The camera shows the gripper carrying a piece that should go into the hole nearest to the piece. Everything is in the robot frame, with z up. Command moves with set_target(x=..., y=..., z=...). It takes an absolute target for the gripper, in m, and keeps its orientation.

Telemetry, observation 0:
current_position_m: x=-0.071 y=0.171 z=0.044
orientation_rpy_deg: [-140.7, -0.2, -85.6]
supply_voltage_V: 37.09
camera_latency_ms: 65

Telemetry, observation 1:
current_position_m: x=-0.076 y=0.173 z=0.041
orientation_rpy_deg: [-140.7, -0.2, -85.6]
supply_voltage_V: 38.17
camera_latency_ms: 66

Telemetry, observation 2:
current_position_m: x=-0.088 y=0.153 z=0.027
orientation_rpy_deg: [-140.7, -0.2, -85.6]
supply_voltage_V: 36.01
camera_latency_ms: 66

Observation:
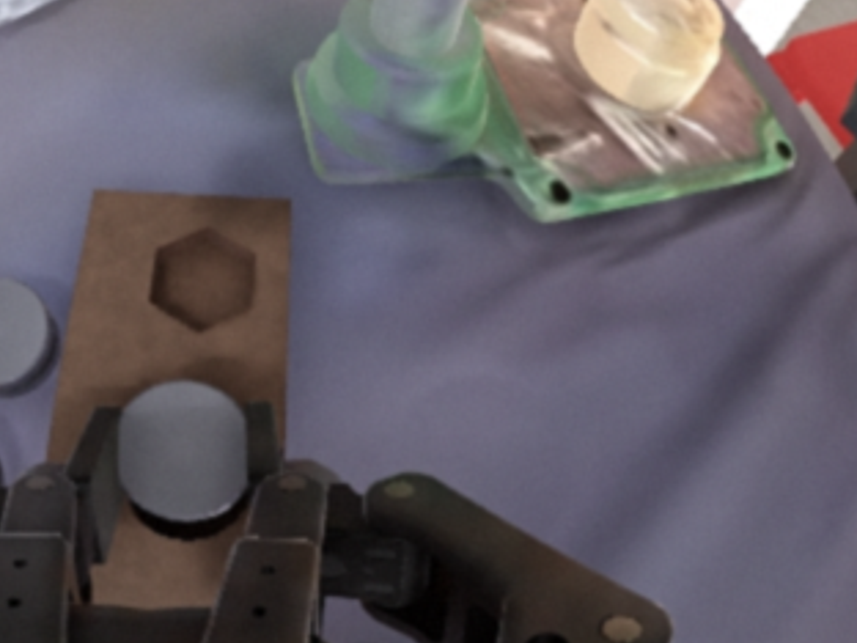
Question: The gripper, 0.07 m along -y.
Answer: set_target(x=-0.088, y=0.083, z=0.027)

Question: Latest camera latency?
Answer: 66 ms

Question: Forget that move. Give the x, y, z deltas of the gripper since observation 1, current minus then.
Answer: x=-0.012 y=-0.020 z=-0.014
